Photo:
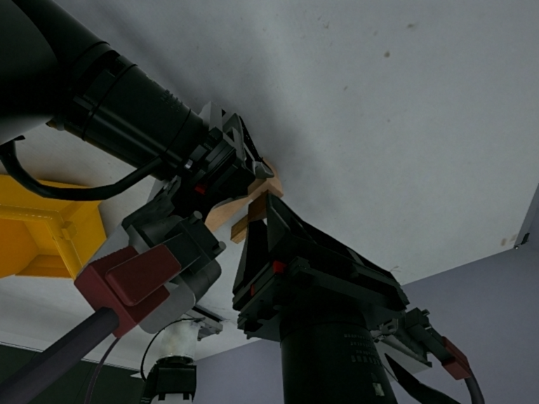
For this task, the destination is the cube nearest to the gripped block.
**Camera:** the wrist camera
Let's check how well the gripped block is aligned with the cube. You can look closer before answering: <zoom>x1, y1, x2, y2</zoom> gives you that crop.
<zoom>200, 140, 300, 240</zoom>
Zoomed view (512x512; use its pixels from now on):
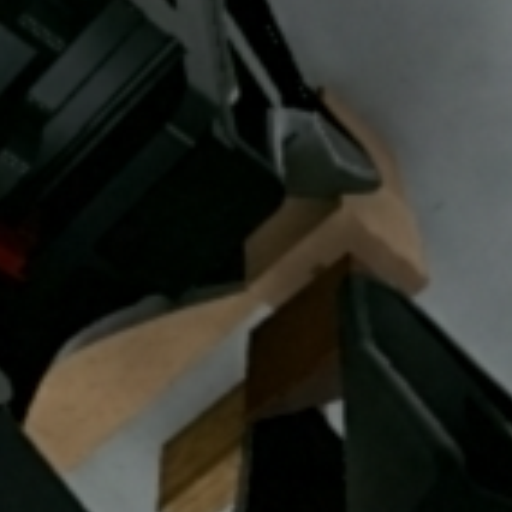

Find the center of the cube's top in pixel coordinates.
(340, 287)

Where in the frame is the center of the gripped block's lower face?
(342, 328)

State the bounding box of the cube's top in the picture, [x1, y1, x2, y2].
[243, 205, 434, 360]

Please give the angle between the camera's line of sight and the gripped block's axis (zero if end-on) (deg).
38°

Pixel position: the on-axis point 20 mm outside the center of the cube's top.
(348, 344)

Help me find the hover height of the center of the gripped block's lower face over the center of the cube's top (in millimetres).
14.8 mm

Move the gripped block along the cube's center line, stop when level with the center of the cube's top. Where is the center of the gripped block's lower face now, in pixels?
(336, 287)

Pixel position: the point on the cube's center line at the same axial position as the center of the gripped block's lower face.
(346, 328)

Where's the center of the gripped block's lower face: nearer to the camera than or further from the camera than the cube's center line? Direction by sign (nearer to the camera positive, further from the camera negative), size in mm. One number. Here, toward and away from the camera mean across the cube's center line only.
0.2

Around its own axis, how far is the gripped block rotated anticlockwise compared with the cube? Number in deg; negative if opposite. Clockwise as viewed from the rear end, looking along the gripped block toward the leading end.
-1
